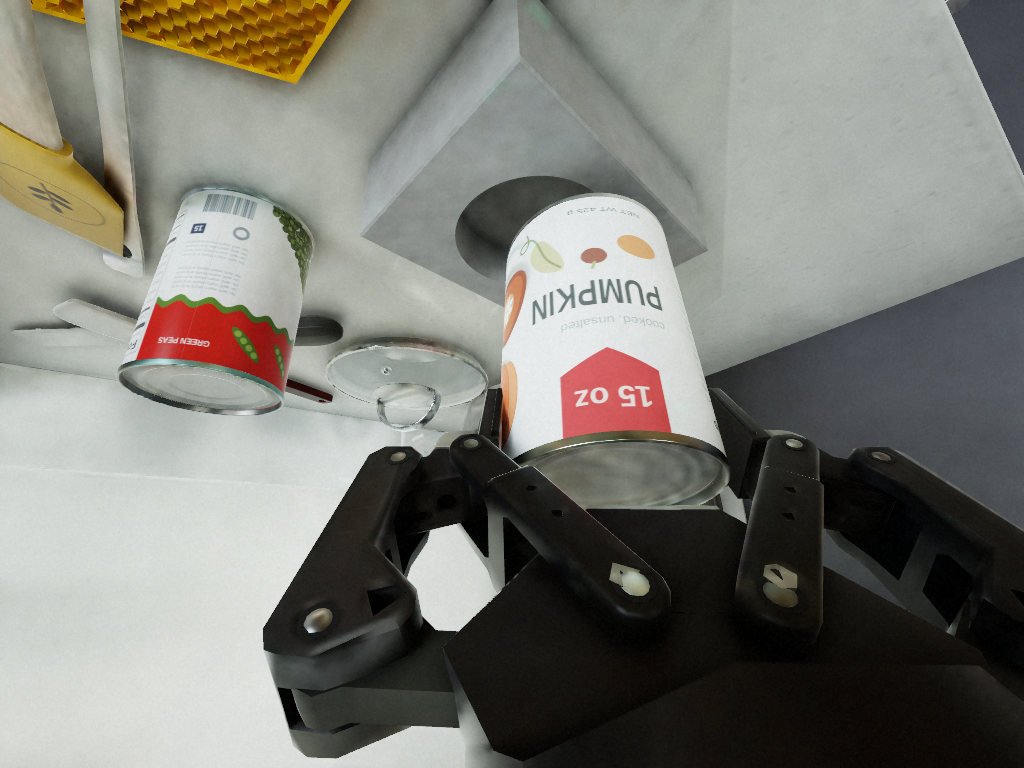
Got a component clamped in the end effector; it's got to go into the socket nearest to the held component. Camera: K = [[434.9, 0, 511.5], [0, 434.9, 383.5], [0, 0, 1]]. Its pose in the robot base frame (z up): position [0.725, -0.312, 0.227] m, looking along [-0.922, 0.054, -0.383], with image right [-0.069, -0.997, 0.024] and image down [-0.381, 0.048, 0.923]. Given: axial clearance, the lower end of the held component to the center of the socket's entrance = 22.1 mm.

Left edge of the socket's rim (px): x=456, y=248
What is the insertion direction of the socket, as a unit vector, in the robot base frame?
[0.00, 0.00, -1.00]
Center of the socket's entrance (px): x=532, y=239
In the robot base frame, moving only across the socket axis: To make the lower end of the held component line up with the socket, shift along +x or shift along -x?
-x
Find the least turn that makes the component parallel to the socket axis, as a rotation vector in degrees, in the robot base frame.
[2, -12, 0]
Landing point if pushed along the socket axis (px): x=580, y=227
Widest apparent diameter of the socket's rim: 157 px
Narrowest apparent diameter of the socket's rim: 108 px
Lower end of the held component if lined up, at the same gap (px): x=534, y=275
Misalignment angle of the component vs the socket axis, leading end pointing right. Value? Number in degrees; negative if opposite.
1
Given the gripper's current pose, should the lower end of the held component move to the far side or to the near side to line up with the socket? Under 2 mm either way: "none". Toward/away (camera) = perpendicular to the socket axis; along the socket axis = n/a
Far side
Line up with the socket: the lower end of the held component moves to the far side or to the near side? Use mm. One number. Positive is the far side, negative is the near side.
4.7
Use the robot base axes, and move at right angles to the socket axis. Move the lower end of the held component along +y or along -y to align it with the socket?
+y
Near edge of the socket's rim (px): x=522, y=176
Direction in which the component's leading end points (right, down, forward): [0.02, -0.82, 0.57]
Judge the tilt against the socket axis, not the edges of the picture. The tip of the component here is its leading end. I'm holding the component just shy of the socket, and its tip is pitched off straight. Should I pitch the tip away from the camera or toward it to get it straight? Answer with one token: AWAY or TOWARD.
TOWARD
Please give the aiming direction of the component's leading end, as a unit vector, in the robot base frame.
[-0.21, -0.03, -0.98]
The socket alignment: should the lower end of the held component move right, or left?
Left
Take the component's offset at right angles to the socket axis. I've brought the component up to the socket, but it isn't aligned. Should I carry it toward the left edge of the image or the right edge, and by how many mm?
The left edge, 24.1 mm
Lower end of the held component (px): x=584, y=263
